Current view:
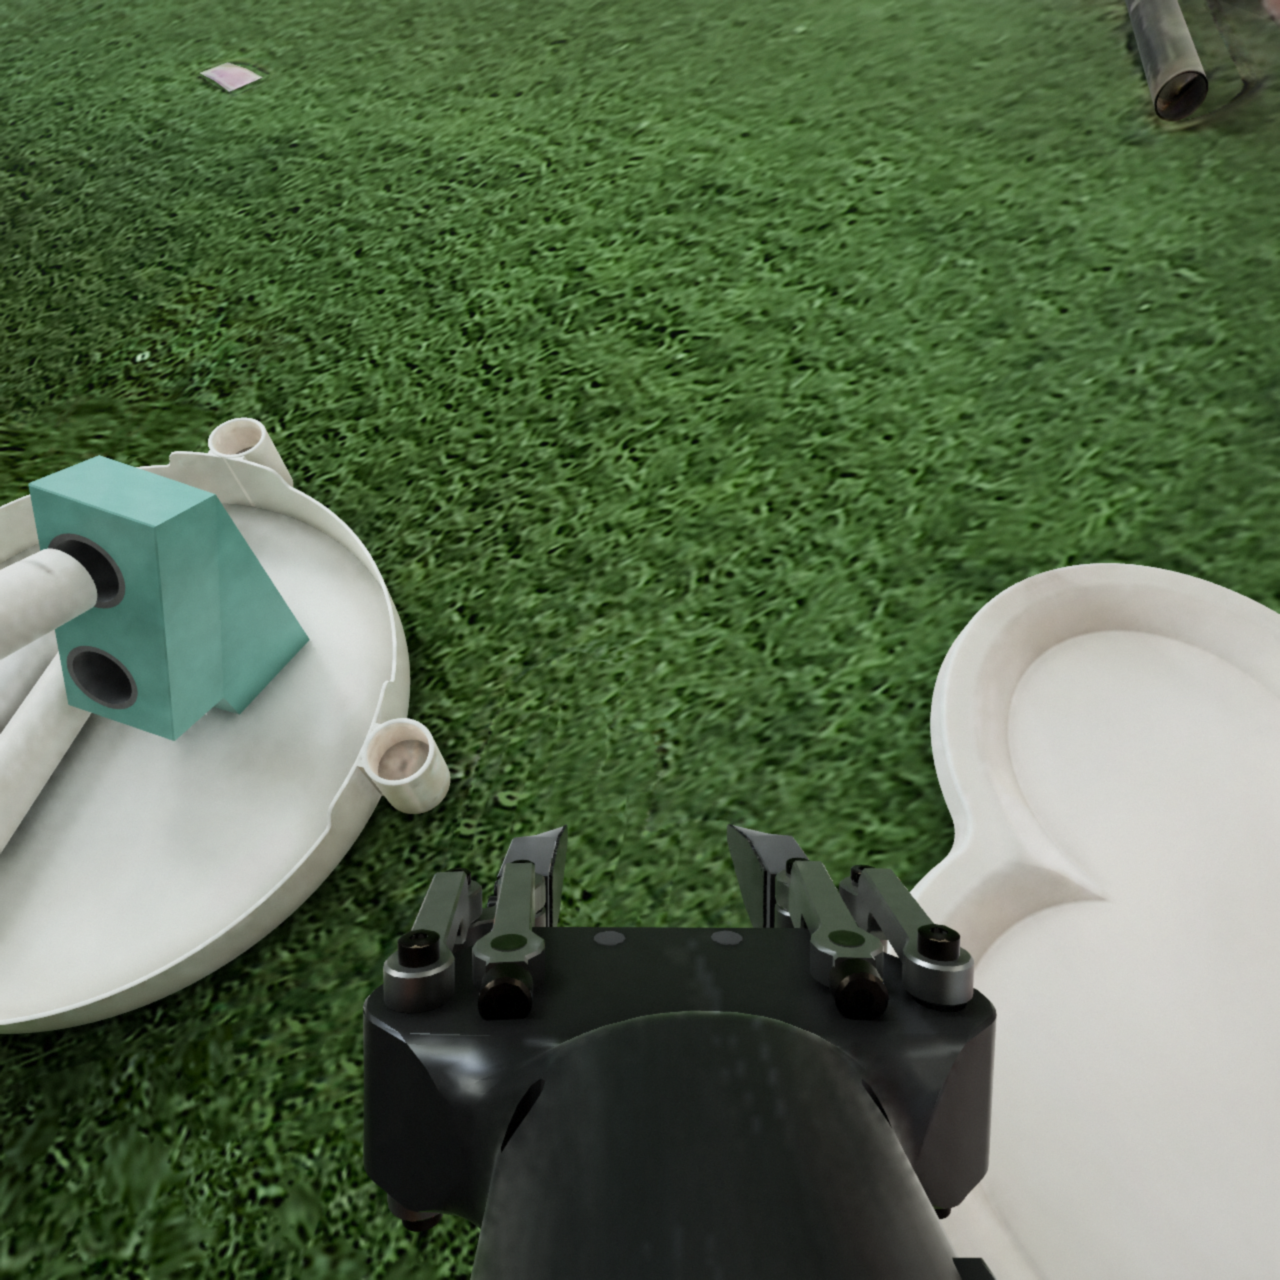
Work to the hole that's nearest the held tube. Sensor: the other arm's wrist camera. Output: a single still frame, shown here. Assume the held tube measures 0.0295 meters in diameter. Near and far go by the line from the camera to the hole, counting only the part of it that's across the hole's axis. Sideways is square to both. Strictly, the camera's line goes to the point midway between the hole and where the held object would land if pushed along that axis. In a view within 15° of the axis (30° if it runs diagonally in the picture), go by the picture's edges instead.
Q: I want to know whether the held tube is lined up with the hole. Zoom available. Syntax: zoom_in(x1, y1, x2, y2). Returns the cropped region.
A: zoom_in(10, 490, 160, 640)
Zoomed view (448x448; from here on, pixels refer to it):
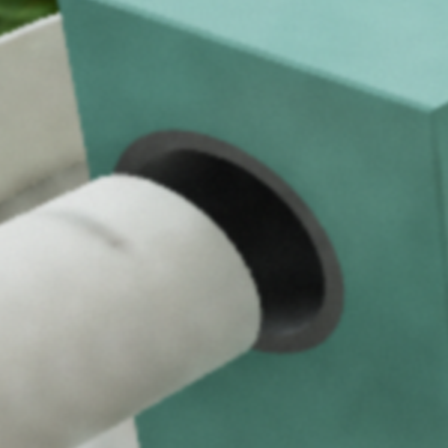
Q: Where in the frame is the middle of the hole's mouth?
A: (228, 244)
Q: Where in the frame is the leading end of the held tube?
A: (170, 268)
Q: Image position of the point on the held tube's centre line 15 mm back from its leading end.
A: (78, 316)
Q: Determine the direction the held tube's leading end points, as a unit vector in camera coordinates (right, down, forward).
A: [0.24, -0.51, 0.83]
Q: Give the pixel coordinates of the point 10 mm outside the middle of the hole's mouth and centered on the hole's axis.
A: (173, 274)
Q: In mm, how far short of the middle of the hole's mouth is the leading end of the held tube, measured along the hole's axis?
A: 8 mm
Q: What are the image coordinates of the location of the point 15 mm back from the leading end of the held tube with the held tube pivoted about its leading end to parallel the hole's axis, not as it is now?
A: (83, 316)
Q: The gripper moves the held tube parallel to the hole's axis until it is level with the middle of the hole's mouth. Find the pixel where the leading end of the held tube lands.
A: (215, 243)
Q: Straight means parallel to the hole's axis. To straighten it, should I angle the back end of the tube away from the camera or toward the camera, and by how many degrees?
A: Toward the camera, 3.1 degrees
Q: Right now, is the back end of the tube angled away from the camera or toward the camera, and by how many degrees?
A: Away from the camera, 3.1 degrees
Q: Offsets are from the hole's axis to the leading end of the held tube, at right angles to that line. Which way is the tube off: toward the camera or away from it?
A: Away from the camera, 2 mm.
